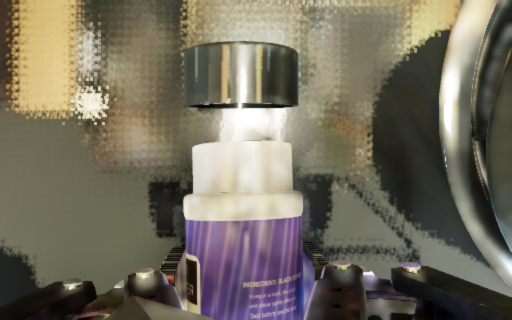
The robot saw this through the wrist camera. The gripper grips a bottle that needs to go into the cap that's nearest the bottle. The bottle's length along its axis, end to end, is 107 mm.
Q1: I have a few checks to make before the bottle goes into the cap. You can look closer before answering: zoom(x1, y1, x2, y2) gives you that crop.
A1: zoom(130, 30, 420, 320)
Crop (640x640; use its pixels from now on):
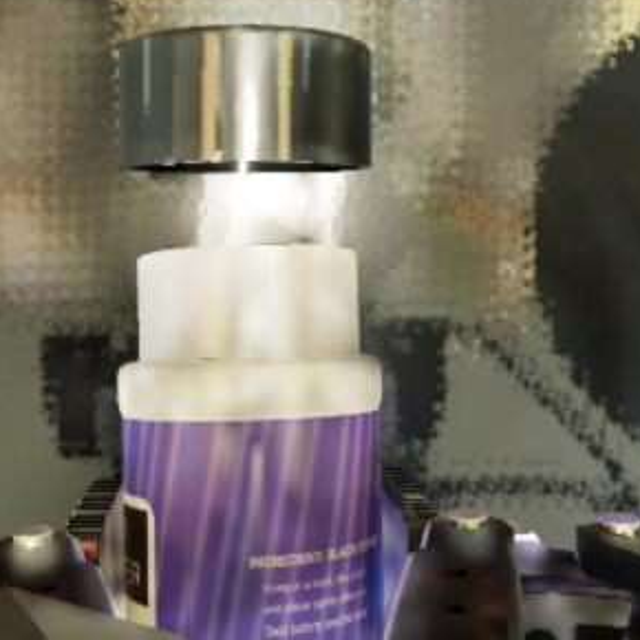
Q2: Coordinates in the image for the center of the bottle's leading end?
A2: [247, 256]
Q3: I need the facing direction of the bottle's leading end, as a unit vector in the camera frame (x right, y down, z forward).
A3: [-0.03, -1.00, 0.08]
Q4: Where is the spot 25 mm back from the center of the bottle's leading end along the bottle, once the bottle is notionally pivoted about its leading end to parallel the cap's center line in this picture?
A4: [247, 396]
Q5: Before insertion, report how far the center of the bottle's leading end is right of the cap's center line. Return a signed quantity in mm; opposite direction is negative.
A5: +0.1
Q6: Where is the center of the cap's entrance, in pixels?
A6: [246, 168]
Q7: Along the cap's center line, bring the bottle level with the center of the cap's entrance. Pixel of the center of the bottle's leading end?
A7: [247, 167]
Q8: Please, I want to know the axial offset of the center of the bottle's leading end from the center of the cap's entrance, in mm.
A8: 15.6
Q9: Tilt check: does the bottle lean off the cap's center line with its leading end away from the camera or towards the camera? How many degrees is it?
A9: 9 degrees away
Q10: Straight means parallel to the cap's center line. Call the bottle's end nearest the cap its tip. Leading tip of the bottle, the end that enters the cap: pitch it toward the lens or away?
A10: Toward the lens
